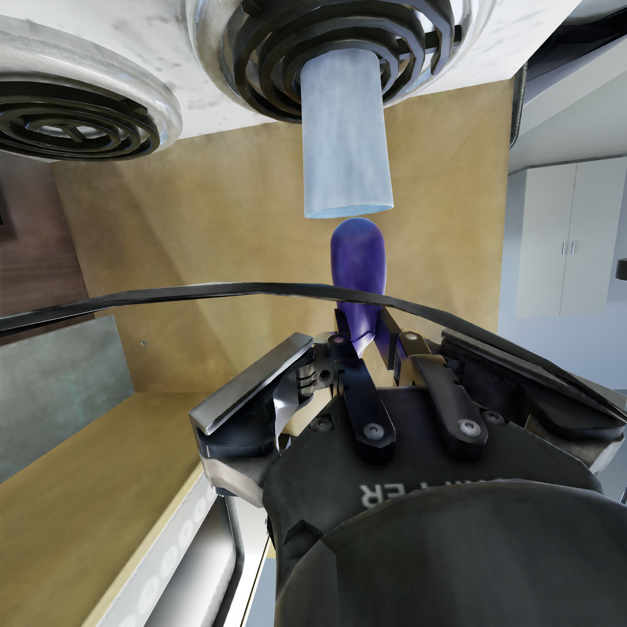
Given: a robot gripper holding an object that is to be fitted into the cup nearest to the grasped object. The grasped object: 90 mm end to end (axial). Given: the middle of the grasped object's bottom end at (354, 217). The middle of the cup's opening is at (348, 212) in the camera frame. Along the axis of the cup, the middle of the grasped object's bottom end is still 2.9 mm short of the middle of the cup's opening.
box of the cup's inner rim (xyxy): [306, 205, 392, 218]
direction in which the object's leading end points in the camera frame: [-0.10, -0.95, -0.31]
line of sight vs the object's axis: 89.8°
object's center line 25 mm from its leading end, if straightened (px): (357, 263)
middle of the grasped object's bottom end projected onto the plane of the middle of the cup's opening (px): (354, 211)

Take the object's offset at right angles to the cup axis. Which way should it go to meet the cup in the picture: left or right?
Left

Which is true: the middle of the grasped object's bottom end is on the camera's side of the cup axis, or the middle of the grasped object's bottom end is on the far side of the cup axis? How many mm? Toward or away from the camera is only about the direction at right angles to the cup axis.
Can't tell exactly from this view: probably between 19.0 mm to the camera's side and 3.0 mm to the far side. I'd look again from closer, or from another side.

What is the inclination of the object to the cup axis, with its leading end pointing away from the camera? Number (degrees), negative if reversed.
-4.4

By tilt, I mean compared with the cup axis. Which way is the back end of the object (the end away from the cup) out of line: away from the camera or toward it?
Away from the camera

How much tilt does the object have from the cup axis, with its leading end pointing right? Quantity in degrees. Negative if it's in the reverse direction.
0.4
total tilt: 4.4°
